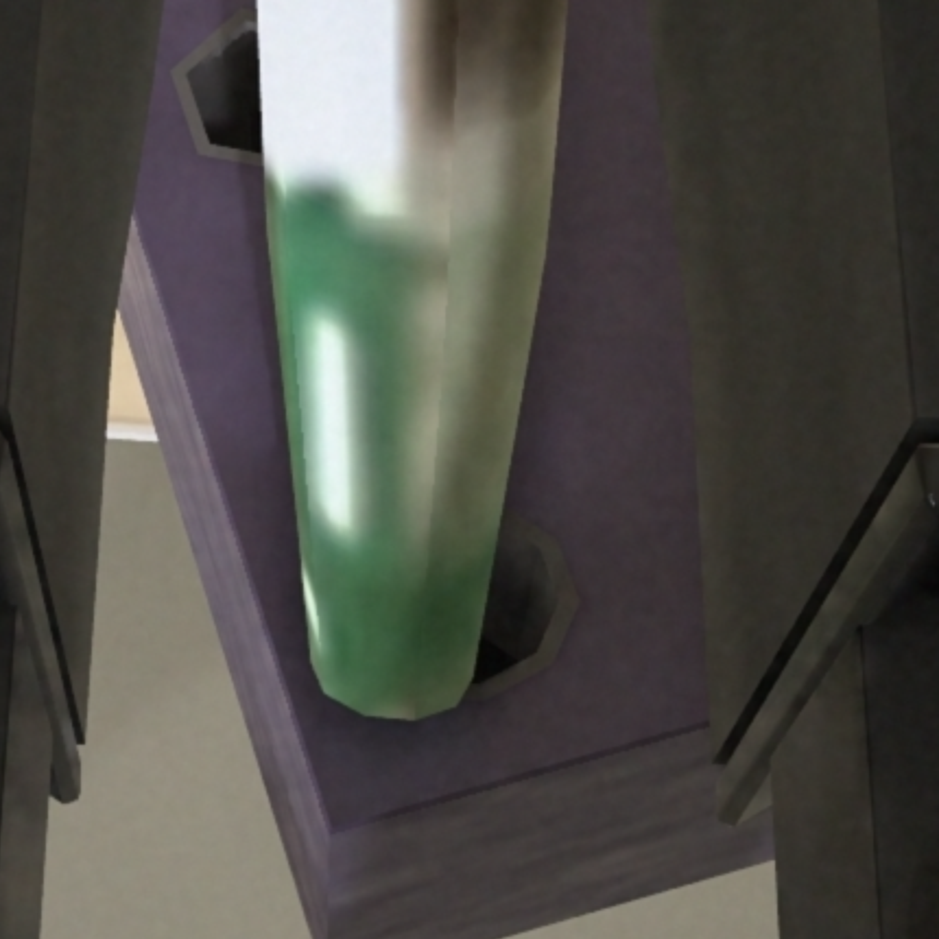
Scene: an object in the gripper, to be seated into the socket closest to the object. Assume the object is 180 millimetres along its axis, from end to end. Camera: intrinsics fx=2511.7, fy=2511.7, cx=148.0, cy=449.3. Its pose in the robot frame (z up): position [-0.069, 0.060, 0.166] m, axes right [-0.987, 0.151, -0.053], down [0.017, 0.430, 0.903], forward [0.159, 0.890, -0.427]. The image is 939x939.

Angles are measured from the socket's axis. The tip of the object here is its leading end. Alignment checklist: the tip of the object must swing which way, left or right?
left
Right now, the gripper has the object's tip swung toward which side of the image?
Right
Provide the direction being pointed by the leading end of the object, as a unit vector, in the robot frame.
[0.07, 0.91, 0.40]
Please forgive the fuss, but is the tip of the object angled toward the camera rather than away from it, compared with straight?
Yes
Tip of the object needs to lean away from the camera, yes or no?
Yes
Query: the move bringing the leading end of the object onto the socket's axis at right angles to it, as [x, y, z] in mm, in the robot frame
[-3.4, 0.3, -6.0]
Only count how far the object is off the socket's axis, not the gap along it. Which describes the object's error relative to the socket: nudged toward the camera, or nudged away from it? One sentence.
It's nudged toward the camera.
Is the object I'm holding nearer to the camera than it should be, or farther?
It's nearer than it should be.
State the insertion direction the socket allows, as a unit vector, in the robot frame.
[0.09, 1.00, 0.00]
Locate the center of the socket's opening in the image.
(450, 597)
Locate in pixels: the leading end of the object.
(392, 676)
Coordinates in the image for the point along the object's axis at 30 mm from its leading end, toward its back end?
(402, 253)
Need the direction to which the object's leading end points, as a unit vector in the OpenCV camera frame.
[0.05, 0.76, 0.65]
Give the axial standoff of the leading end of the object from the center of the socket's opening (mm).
2.5 mm
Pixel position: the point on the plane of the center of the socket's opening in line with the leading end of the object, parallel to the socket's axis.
(391, 691)
